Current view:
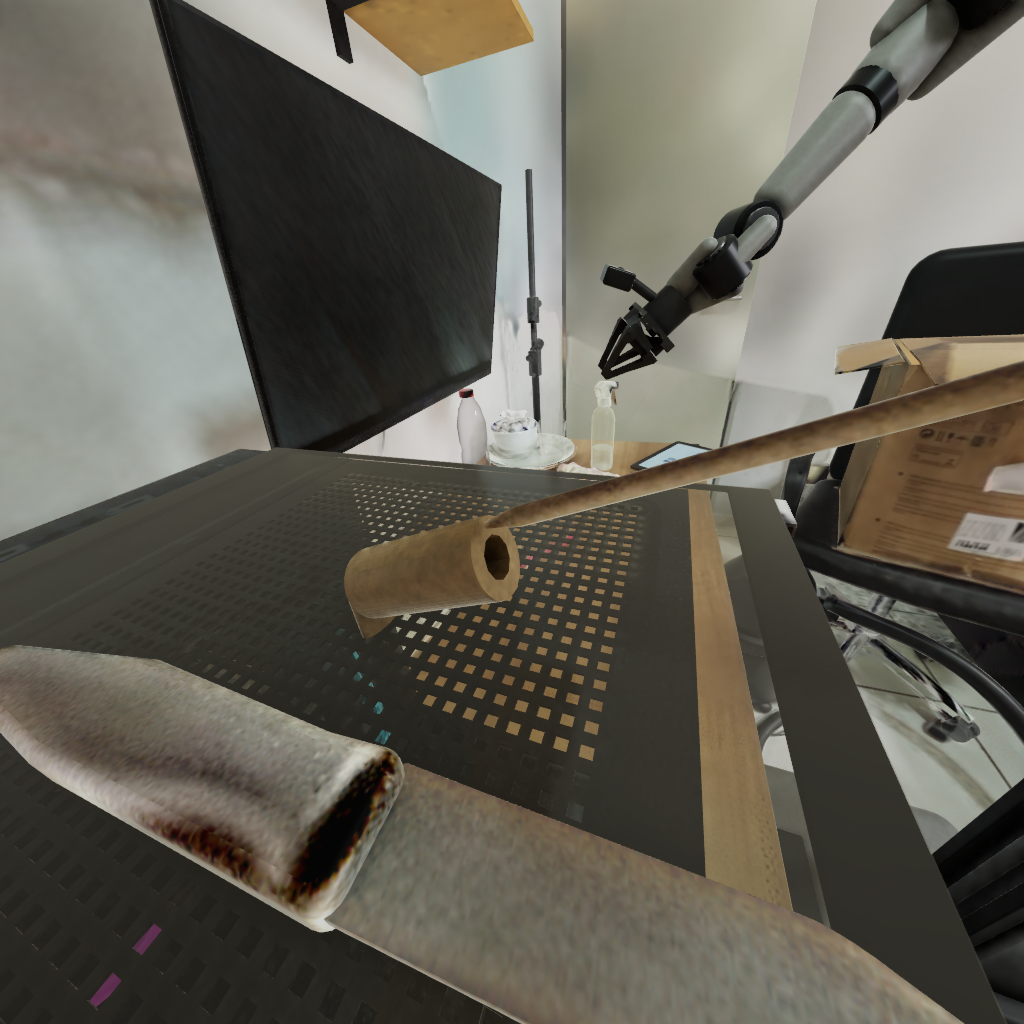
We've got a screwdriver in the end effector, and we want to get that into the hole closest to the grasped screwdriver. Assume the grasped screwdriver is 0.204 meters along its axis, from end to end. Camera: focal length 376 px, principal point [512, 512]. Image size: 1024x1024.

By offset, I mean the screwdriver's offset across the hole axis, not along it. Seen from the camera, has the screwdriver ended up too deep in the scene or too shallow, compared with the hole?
Too shallow
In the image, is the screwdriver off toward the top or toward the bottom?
Top
